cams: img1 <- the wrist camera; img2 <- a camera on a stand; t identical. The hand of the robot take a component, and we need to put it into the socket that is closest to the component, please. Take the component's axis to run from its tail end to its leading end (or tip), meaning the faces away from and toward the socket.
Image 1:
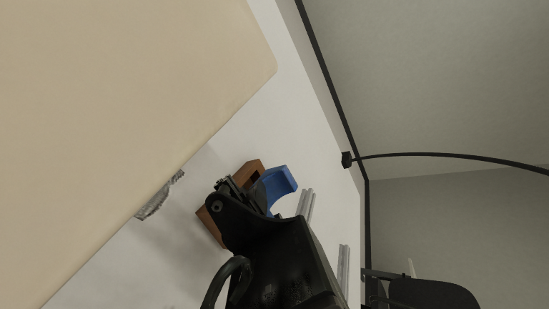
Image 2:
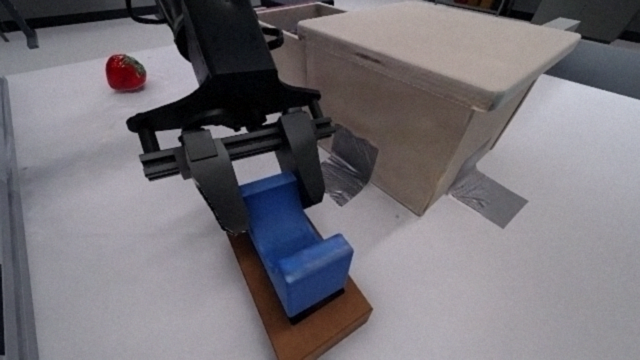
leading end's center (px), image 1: [258, 196]
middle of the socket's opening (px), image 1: [249, 197]
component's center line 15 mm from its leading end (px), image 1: [269, 195]
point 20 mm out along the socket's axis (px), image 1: [263, 196]
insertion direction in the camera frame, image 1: [-0.80, 0.19, 0.57]
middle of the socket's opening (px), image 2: [291, 258]
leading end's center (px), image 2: [289, 251]
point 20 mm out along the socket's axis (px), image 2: [289, 239]
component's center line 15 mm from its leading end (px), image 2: [289, 233]
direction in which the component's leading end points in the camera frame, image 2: [-0.06, 0.77, 0.63]
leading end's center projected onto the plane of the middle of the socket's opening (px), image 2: [291, 262]
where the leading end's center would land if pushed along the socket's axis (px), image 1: [250, 197]

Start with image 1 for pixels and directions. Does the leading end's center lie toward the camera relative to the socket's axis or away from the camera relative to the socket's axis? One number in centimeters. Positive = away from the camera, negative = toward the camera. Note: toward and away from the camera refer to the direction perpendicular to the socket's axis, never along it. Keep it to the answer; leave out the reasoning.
+0.2

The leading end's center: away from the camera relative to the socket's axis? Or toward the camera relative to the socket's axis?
away

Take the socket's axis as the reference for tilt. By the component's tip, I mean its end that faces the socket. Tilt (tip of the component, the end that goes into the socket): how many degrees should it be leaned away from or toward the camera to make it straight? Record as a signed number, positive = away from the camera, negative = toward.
-6°

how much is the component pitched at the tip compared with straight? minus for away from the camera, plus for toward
-6°
